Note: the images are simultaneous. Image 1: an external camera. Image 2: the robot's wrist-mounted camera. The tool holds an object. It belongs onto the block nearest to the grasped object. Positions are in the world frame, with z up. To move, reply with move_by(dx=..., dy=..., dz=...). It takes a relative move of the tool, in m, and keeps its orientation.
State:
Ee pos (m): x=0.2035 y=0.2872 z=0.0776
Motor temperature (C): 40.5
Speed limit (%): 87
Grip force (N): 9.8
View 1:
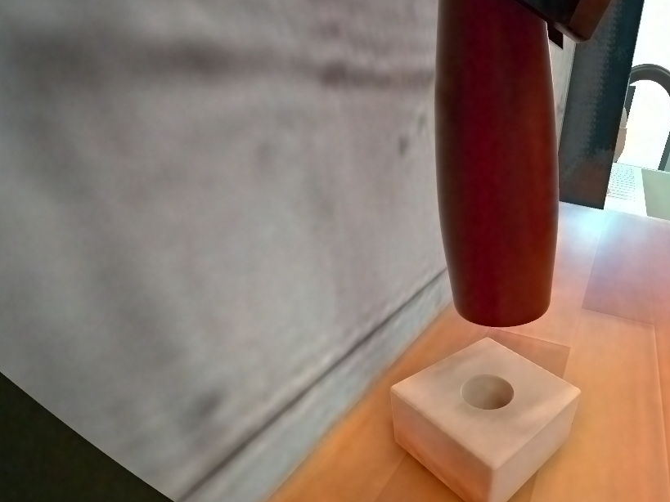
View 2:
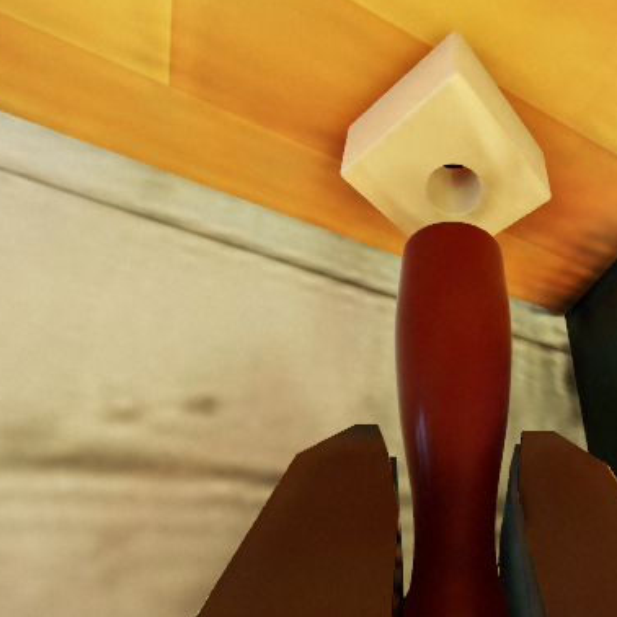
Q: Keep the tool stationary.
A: move_by(dx=0.0000, dy=0.0000, dz=0.0000)
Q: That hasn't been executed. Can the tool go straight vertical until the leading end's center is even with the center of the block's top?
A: move_by(dx=0.0000, dy=0.0000, dz=-0.0205)
